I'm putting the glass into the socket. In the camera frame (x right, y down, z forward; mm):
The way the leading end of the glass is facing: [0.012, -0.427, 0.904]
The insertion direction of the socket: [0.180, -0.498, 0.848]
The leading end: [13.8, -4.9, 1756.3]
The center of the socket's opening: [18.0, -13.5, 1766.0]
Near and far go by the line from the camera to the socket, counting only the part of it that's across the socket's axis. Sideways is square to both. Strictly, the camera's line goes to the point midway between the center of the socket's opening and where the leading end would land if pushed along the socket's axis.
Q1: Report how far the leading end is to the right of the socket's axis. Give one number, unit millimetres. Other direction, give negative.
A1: -1.1

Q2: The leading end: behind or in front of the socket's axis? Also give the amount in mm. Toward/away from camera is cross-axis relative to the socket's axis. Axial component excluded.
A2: 2.9 mm behind

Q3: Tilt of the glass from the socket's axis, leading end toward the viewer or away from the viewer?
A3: away

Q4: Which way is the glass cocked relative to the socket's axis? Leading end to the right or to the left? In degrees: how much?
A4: 8° left
